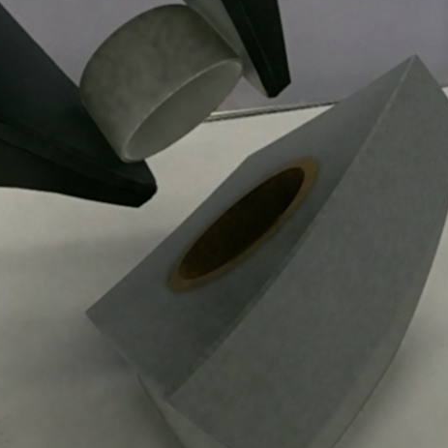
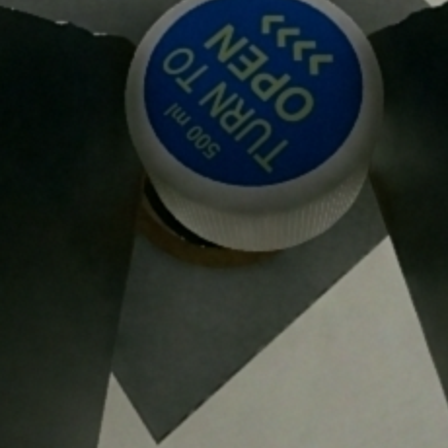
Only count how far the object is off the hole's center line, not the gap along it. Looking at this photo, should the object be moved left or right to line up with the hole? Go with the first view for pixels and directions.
It should be moved left.
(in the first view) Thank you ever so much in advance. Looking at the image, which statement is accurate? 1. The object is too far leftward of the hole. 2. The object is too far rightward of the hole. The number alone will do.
2
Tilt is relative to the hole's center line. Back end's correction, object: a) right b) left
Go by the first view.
b
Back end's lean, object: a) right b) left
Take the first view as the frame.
a
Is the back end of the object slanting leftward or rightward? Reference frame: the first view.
It slants rightward.
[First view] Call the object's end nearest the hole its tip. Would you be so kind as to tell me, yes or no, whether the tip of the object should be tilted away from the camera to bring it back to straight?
Yes
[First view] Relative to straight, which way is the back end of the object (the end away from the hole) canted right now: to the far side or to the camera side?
Far side
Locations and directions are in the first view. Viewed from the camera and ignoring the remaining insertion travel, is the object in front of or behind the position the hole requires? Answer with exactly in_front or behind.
in_front
